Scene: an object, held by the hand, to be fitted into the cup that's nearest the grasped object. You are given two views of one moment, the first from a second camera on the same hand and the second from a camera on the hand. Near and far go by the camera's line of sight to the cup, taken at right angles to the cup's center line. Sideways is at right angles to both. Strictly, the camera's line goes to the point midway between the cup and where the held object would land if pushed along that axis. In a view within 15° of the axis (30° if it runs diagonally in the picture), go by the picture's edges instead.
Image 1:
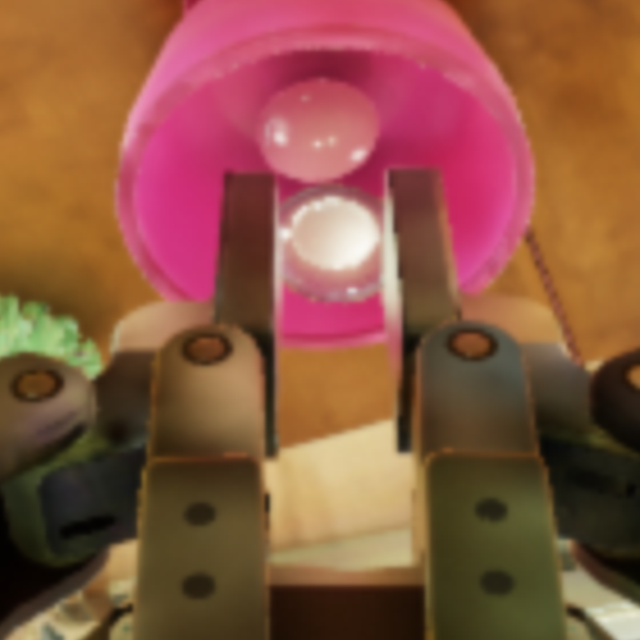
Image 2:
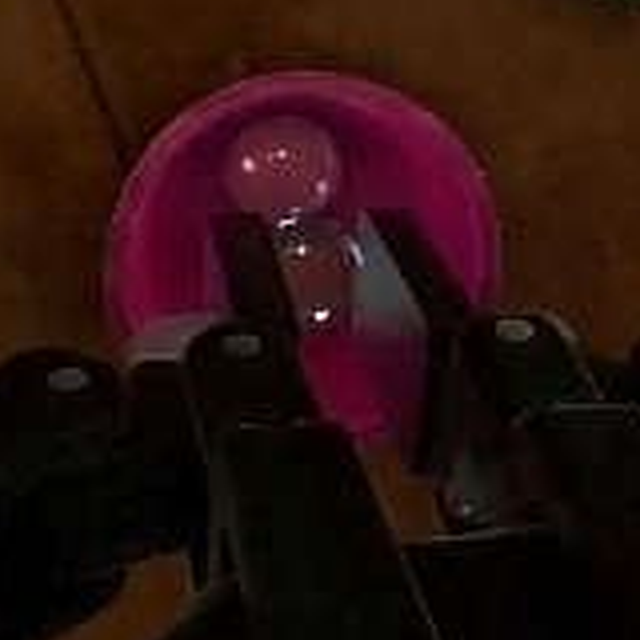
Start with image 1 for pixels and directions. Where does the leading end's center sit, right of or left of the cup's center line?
Right
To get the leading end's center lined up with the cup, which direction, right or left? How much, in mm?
Left, 1.0 mm
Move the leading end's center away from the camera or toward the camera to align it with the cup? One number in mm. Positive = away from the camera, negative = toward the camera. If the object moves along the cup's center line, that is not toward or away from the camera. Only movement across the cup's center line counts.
-3.0
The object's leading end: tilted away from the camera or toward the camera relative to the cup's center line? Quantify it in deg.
Away, 12°
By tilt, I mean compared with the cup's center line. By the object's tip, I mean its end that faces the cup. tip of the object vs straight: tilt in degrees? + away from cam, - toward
+12°
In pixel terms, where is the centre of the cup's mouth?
(325, 208)
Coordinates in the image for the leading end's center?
(334, 234)
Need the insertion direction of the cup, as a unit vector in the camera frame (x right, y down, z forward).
[-0.02, -0.70, 0.72]
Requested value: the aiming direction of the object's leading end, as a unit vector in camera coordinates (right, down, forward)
[0.03, -0.53, 0.84]
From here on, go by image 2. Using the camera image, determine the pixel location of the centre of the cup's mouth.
(308, 277)
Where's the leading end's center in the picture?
(302, 263)
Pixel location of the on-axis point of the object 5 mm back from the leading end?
(308, 280)
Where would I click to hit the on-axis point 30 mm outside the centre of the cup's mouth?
(342, 350)
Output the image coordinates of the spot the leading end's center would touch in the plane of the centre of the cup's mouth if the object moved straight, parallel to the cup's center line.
(300, 258)
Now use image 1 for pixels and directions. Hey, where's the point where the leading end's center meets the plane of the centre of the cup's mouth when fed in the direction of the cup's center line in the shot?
(334, 223)
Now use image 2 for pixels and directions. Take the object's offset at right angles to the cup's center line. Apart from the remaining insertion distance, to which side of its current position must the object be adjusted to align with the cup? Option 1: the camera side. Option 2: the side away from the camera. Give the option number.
2
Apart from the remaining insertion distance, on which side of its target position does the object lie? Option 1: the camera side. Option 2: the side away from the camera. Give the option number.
1
